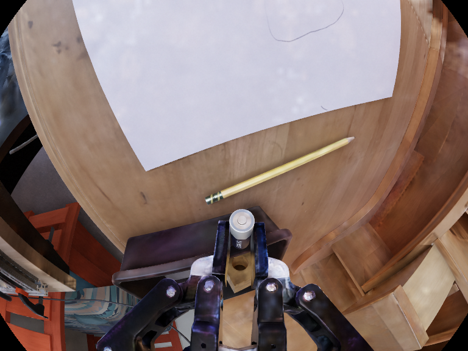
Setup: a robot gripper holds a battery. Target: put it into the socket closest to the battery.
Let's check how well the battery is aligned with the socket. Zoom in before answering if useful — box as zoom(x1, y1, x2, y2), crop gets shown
zoom(170, 160, 300, 290)
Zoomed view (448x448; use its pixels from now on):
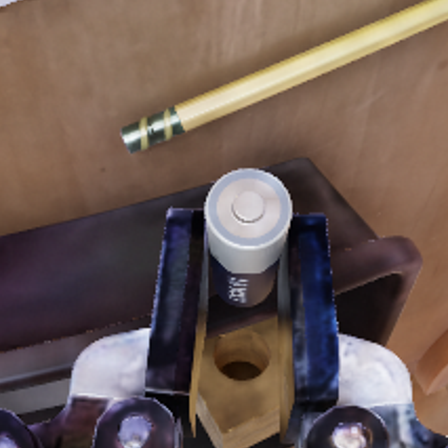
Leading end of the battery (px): (243, 278)
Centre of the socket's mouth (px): (242, 354)
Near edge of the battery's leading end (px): (241, 307)
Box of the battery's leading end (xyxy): [213, 249, 273, 307]
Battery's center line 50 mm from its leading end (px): (249, 206)
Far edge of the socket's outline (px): (243, 329)
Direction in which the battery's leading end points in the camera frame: [0.01, 0.55, 0.83]
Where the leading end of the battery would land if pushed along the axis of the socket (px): (240, 328)
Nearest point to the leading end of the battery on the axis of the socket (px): (245, 307)
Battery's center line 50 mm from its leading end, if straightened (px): (250, 135)

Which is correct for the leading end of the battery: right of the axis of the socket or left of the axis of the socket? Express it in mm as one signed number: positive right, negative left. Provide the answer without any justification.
-0.8

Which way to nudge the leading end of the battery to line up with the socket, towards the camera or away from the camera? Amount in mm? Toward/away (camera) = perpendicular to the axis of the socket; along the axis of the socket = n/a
Towards, 7.6 mm

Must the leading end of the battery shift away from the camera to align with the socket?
No

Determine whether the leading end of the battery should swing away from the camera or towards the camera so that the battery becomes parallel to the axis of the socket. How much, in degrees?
Towards, 16°

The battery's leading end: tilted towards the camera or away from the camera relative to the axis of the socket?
Away
